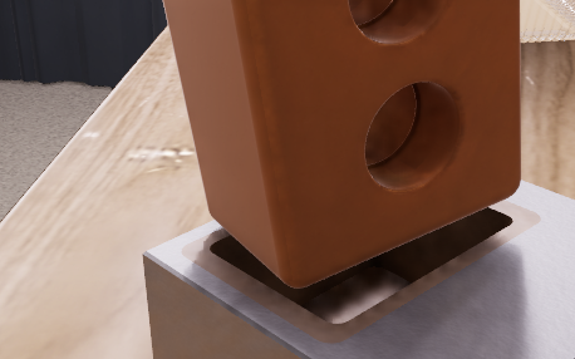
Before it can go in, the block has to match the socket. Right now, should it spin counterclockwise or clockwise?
counterclockwise
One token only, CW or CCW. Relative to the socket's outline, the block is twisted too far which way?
CW
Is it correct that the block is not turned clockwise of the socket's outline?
No
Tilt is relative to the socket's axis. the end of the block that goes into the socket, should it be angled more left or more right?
left
